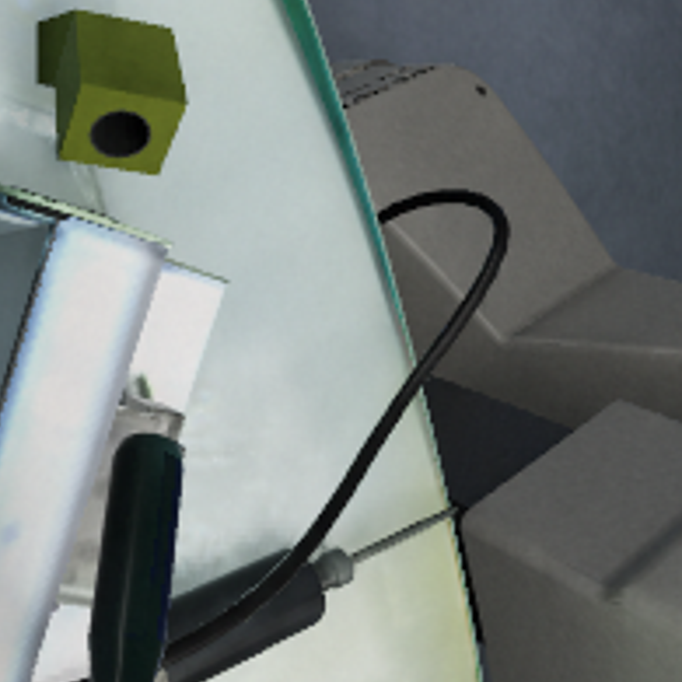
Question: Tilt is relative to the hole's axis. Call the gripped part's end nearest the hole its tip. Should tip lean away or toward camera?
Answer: away
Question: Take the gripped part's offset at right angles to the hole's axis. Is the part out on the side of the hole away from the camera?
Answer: No
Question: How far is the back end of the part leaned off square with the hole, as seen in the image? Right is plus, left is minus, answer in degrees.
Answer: -11°
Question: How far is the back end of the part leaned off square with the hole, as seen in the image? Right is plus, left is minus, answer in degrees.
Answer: -11°
